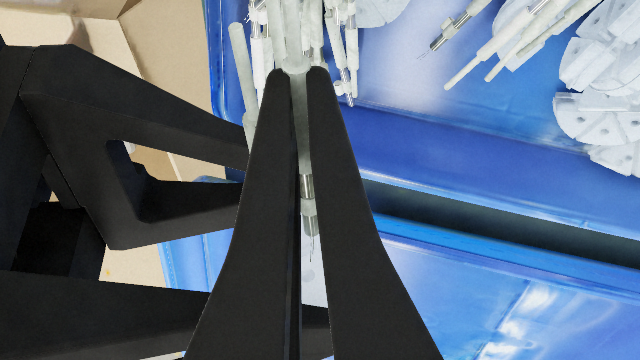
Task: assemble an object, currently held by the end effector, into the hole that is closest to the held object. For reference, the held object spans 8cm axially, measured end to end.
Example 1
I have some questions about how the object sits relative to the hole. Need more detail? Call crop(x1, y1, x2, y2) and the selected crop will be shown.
crop(250, 190, 380, 320)
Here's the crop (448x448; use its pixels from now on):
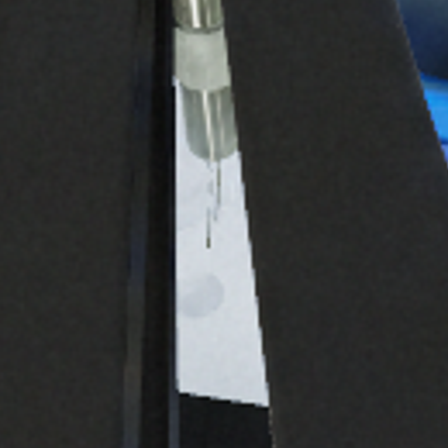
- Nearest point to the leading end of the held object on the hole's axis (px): [192, 273]

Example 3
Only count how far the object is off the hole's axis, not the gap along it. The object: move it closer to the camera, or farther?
Closer

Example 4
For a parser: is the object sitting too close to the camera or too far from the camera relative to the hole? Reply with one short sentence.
It is too far from the camera.
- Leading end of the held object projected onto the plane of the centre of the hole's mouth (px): [216, 256]
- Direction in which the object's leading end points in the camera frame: [0.04, 0.60, 0.80]
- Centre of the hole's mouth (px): [196, 296]
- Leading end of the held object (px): [212, 233]
